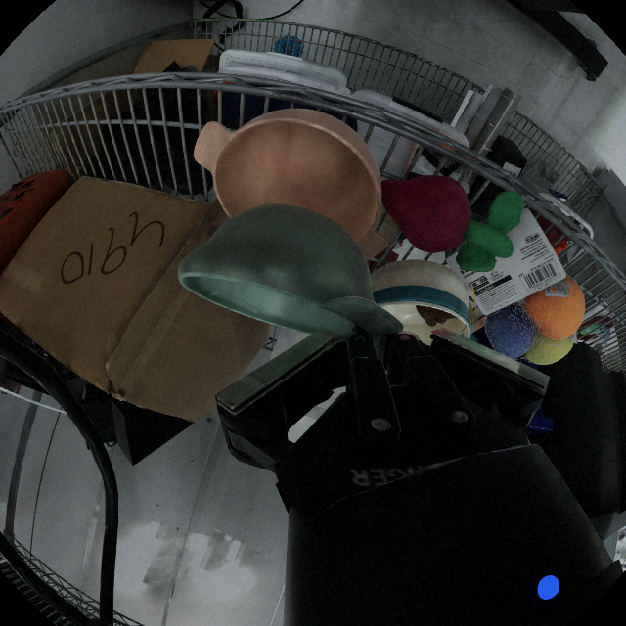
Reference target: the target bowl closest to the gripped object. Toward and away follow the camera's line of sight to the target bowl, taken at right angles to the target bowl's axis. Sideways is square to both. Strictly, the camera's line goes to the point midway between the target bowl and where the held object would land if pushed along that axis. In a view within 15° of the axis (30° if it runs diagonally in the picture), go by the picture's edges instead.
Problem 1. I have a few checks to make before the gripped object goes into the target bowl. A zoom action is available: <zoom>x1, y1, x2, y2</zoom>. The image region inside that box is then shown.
<zoom>170, 40, 520, 390</zoom>
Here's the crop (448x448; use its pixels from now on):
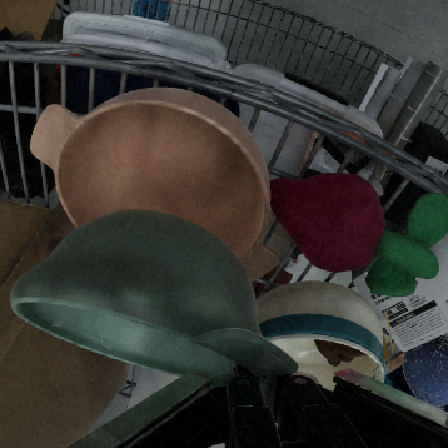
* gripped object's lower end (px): (165, 253)
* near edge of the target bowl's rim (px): (194, 115)

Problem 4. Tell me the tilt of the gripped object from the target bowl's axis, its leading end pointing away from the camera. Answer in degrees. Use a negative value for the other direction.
-17

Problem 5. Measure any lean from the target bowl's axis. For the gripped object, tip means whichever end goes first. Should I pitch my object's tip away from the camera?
Yes.
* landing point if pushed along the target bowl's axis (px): (178, 220)
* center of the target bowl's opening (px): (154, 204)
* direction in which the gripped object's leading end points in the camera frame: [0.27, -0.95, 0.18]
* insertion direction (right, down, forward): [0.25, -0.85, 0.47]

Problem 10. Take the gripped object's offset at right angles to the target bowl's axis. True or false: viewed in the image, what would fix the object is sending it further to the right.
False

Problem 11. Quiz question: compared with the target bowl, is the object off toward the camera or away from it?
Away from it

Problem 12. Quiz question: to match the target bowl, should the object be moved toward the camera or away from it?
Toward it
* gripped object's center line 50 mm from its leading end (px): (134, 348)
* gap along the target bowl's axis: 26.0 mm
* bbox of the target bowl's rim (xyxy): [58, 105, 263, 276]
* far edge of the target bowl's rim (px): (129, 265)
